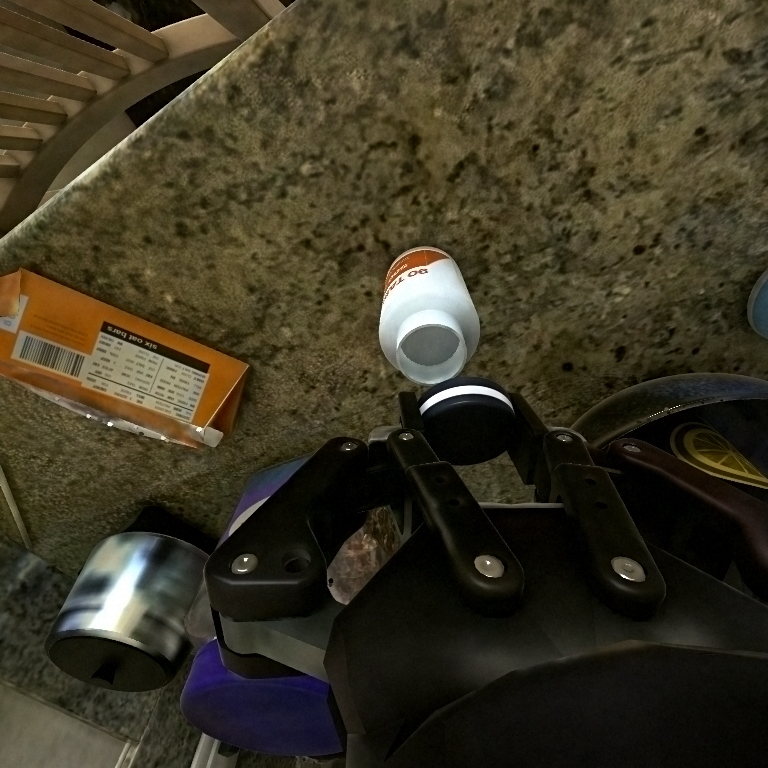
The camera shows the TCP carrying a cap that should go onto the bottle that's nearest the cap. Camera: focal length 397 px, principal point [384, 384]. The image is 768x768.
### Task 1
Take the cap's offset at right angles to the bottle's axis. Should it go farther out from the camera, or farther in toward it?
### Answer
Farther in toward the camera, 16 mm.
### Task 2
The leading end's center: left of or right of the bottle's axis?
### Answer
Right
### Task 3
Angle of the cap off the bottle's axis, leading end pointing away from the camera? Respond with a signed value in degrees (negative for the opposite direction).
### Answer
-12
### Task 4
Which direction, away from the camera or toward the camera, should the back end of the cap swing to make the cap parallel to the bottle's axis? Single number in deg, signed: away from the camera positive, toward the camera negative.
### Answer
-12
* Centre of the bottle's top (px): [431, 356]
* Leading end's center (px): [461, 410]
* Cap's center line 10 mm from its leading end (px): [465, 429]
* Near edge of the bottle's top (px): [425, 324]
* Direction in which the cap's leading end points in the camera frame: [0.00, -0.69, 0.72]
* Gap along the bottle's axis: 23 mm
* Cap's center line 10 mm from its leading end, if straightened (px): [464, 425]
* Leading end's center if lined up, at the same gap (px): [434, 382]
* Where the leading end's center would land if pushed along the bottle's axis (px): [456, 382]
